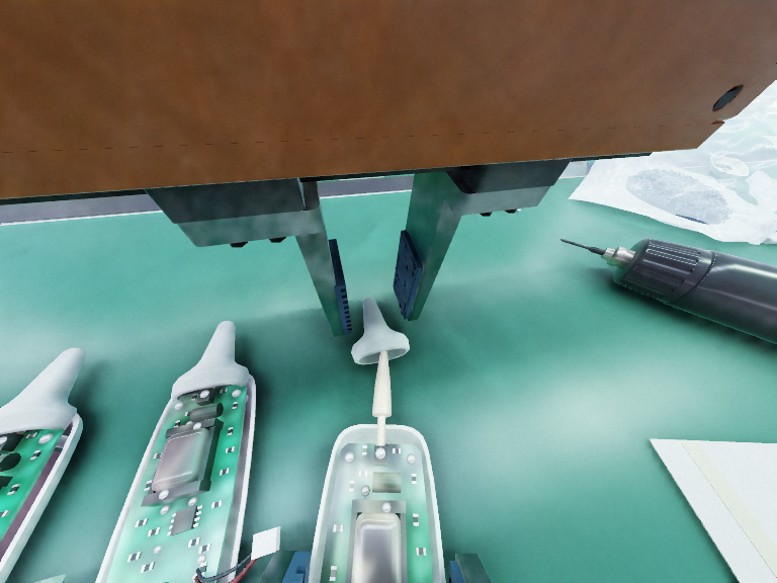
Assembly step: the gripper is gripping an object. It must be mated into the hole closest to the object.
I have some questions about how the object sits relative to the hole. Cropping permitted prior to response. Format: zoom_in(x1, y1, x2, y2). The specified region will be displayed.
zoom_in(330, 310, 440, 420)
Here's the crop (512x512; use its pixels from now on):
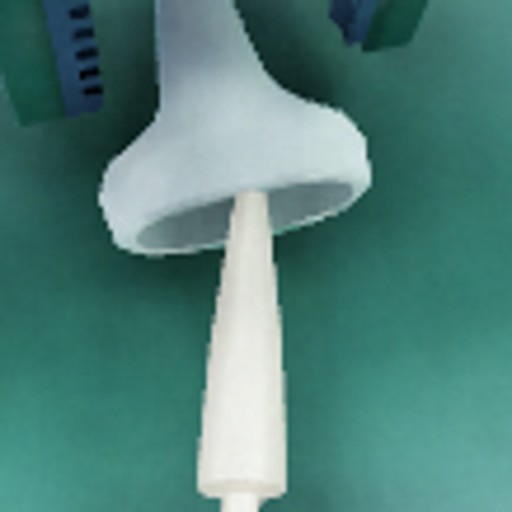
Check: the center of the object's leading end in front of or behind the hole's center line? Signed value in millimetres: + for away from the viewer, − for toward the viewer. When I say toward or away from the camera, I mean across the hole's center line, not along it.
-6.8
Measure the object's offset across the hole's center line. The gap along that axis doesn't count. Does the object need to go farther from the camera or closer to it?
Farther from the camera, by 6.8 mm.
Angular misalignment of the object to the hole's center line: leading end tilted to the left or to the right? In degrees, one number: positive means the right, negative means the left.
15.6
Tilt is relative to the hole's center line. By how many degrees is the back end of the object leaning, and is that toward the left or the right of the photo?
15.6°, toward the left.
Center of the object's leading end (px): (250, 196)
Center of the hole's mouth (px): (246, 214)
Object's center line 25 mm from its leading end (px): (241, 497)
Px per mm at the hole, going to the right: 10.2
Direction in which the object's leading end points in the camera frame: [0.02, -0.75, 0.66]
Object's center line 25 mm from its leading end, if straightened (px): (328, 484)
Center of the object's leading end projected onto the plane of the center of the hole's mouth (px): (246, 179)
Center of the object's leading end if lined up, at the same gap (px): (251, 230)
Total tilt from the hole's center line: 15.6°
